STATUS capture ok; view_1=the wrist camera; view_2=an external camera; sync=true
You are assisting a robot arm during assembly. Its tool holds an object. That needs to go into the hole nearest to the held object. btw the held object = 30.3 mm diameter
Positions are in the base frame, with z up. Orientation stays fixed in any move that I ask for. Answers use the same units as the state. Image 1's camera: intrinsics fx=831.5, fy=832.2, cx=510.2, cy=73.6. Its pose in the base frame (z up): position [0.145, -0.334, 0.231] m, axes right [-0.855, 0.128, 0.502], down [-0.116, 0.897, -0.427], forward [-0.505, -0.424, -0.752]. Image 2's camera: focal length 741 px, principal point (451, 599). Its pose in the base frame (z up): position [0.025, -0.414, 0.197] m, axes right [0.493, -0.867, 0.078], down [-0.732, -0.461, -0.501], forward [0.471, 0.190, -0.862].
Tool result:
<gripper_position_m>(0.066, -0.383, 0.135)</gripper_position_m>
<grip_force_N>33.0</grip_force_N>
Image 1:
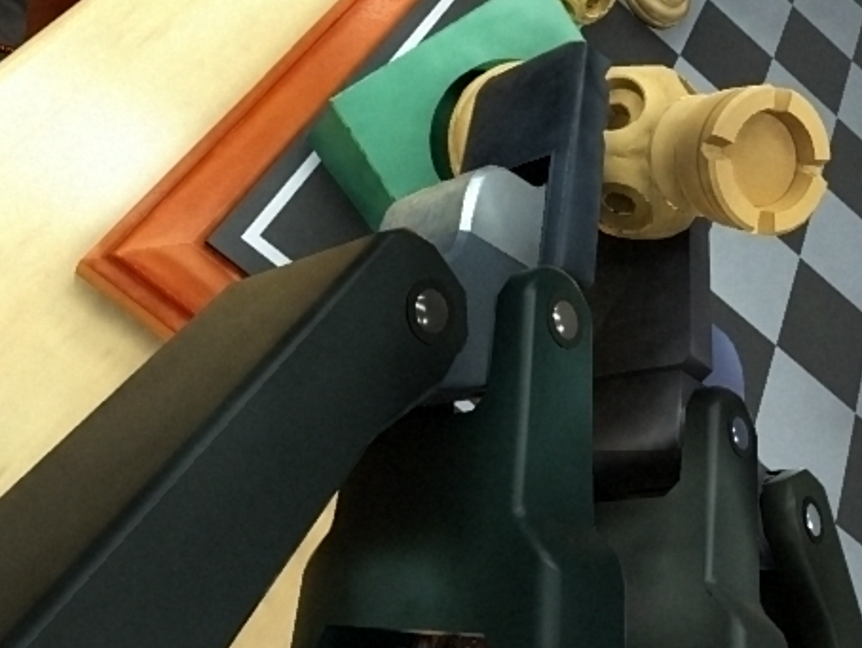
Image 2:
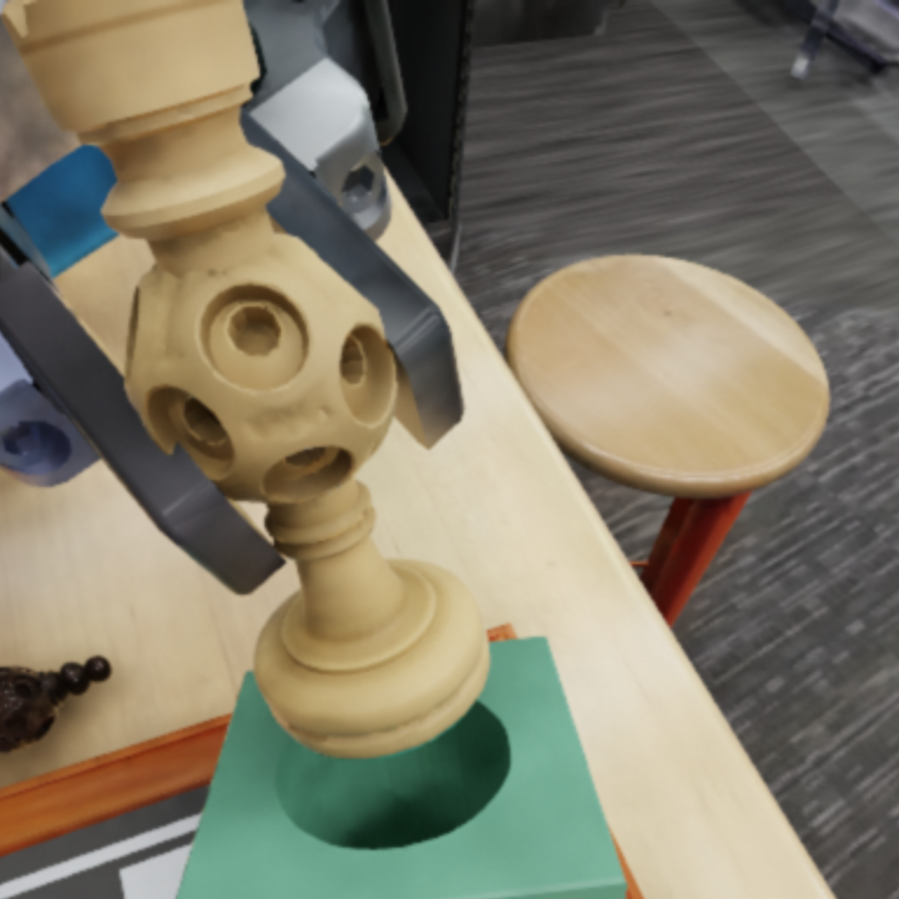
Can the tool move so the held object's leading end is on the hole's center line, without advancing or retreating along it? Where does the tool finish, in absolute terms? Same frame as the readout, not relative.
(0.065, -0.383, 0.135)
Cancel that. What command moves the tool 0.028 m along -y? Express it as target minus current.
(0.000, -0.028, 0.000)
